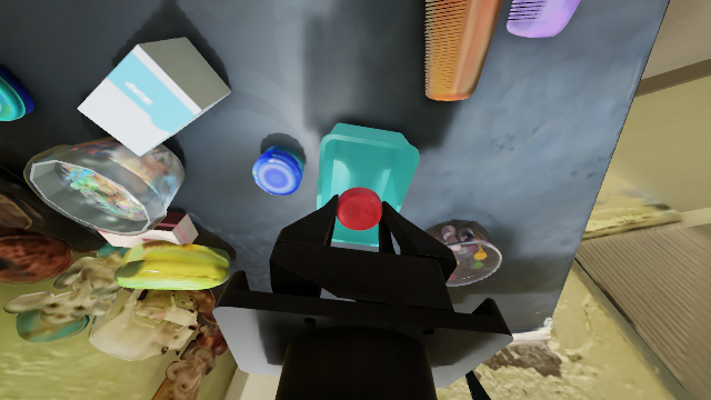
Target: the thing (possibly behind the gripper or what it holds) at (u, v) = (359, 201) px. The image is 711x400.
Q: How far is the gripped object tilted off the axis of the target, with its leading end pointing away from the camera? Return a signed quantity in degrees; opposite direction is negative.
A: 6

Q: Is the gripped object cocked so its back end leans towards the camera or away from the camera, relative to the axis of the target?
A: towards

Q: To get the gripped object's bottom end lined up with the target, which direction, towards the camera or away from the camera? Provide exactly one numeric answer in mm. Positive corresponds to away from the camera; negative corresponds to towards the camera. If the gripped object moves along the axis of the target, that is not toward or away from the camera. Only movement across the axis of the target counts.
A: 0.6

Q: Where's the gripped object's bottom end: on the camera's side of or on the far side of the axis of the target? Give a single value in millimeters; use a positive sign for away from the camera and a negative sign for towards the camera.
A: -0.6
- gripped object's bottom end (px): [359, 206]
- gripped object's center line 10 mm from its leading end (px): [359, 213]
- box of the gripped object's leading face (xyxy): [336, 186, 381, 223]
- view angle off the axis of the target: 41 degrees
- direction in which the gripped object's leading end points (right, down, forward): [0.02, -0.57, 0.82]
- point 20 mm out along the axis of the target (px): [359, 219]
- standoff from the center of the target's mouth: 5.5 mm
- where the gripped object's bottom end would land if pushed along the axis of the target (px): [359, 201]
